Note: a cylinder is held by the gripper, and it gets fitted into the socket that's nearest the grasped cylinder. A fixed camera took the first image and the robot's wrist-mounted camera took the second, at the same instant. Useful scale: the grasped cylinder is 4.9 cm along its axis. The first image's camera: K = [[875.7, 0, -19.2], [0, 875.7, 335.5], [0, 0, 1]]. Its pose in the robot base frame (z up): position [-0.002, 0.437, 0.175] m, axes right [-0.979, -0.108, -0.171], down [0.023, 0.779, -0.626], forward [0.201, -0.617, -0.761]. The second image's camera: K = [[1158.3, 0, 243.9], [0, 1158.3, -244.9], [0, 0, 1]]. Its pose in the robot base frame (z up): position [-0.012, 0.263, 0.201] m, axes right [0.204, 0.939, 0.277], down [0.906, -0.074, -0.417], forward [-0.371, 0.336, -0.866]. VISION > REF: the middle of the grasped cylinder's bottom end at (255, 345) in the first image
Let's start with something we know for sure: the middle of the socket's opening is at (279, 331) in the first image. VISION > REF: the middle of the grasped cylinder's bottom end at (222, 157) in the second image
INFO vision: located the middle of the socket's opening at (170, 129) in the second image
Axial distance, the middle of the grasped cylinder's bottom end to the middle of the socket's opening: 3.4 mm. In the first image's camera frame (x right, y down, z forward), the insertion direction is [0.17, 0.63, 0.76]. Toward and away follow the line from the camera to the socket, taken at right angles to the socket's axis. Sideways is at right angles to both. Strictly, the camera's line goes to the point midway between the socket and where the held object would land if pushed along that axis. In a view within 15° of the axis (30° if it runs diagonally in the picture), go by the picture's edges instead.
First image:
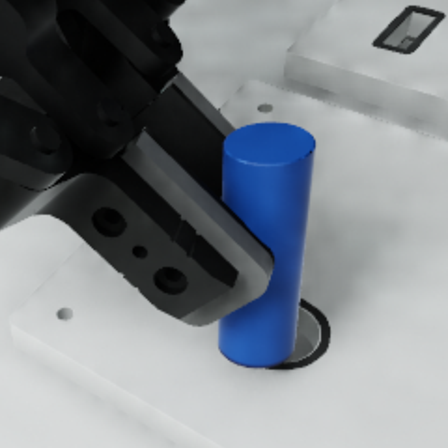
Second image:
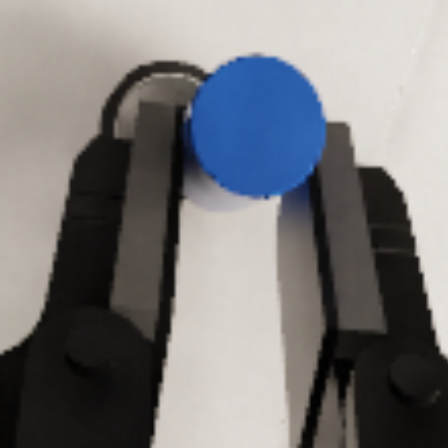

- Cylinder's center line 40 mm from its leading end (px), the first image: (266, 185)
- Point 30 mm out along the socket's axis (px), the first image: (293, 235)
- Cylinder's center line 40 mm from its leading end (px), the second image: (249, 132)
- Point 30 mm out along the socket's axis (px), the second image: (220, 98)
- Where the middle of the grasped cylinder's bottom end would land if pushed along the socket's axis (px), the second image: (216, 160)
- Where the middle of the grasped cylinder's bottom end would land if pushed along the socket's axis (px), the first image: (254, 354)
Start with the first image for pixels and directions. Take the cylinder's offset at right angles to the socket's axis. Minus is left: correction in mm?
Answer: 4.6 mm
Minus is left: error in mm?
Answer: -4.6 mm
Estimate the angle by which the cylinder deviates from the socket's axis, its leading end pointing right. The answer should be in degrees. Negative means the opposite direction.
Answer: 2
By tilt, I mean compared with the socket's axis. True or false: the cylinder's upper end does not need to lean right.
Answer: false
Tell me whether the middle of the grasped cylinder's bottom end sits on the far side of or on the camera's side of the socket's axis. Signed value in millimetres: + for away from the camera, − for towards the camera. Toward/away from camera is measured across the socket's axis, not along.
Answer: -7.3
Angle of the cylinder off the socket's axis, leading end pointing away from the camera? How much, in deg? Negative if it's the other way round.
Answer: -10
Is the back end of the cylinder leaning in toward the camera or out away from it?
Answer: away
